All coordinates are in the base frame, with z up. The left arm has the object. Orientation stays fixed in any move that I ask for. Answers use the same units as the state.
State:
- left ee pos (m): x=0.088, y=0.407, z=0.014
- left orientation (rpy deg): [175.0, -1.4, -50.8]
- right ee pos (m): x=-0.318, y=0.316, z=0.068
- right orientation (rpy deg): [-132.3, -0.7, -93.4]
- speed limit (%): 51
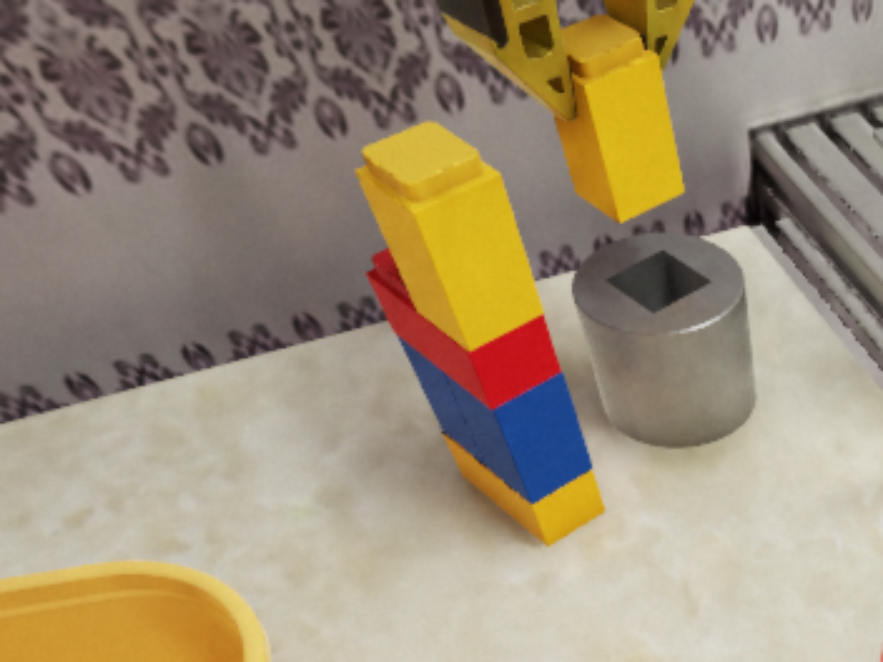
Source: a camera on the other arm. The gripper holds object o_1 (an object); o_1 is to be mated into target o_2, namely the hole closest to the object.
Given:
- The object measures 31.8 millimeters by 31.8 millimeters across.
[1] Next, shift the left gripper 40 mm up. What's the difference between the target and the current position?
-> x=0.000, y=0.000, z=0.040
